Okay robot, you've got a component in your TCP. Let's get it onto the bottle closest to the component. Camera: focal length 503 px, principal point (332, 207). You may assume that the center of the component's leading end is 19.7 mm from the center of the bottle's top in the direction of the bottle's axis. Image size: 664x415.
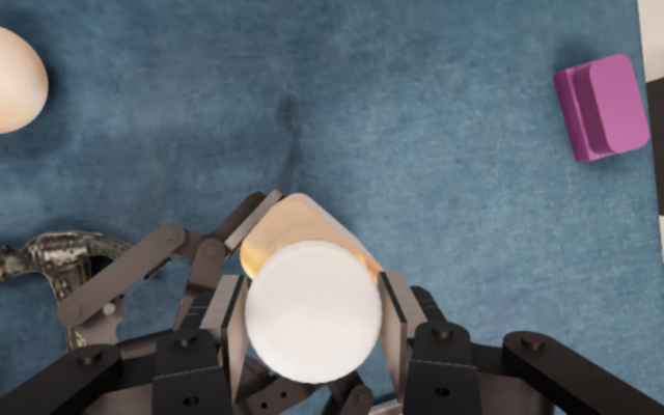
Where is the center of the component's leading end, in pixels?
(313, 304)
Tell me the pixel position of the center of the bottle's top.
(314, 285)
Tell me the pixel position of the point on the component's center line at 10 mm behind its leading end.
(313, 311)
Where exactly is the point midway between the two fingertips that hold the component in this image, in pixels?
(313, 309)
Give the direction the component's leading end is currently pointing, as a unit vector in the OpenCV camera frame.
[-0.04, -0.02, 1.00]
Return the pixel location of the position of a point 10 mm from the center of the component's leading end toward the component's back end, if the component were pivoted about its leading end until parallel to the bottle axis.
(313, 312)
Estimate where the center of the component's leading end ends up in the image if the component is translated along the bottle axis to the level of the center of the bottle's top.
(313, 291)
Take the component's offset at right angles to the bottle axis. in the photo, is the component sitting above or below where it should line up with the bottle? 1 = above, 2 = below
2
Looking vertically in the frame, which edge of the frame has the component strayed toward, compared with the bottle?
The bottom edge
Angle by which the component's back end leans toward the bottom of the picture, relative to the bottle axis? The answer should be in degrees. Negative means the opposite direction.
-2
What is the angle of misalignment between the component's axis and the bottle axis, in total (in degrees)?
2
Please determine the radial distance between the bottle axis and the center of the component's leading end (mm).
2.1
